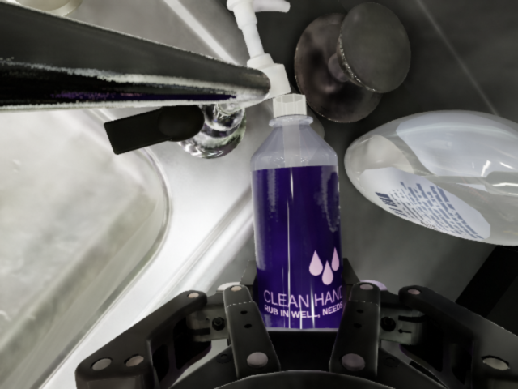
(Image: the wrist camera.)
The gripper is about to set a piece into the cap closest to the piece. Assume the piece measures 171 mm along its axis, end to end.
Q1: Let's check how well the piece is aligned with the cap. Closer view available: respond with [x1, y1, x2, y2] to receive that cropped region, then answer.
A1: [200, 50, 360, 210]
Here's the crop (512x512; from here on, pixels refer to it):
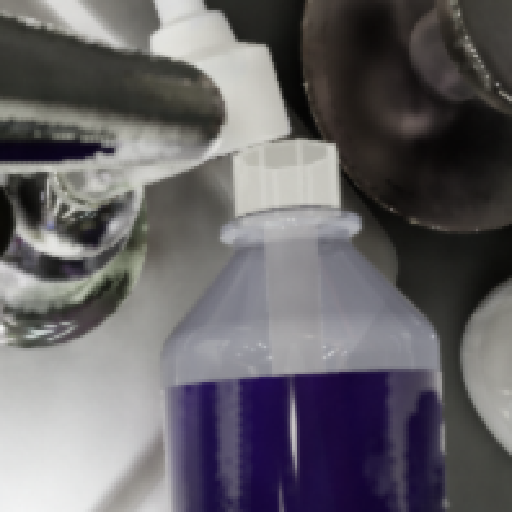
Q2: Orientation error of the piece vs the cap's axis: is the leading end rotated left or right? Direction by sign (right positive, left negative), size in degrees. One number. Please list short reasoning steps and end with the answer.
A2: Leading end at (286, 156)
50 mm back along its center line: (302, 449)
If it were straight, that would be at (358, 428)
The difference has a component of 60.1 px left
At about 5.66 px/mm, that's 60.1 / 5.66 = 10.6 mm
Its tail end leans asin(10.6 / 50) = 12° that way, so its leading end points right
Final answer: 12
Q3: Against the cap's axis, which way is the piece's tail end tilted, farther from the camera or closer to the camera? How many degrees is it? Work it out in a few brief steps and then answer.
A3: If it were straight, the piece would be seen about 90° from end-on
It's seen about 75° from end-on
Its tail end leans 90 - 75 = 15° closer to the camera, so its leading end points farther from the camera
Final answer: closer, 15°
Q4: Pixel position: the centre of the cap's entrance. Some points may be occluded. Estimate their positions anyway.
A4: (222, 156)
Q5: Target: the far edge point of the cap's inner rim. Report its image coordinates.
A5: (224, 156)
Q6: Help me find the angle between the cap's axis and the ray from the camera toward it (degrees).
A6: 89°
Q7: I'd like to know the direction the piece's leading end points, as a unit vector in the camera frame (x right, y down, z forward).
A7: [-0.06, -1.00, -0.03]
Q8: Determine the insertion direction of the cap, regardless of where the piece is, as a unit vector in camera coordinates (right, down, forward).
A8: [-0.29, -0.92, -0.26]
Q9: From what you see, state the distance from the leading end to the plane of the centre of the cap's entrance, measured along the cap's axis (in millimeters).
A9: 3.2 mm
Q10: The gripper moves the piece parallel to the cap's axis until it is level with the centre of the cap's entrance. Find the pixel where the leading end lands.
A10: (281, 137)
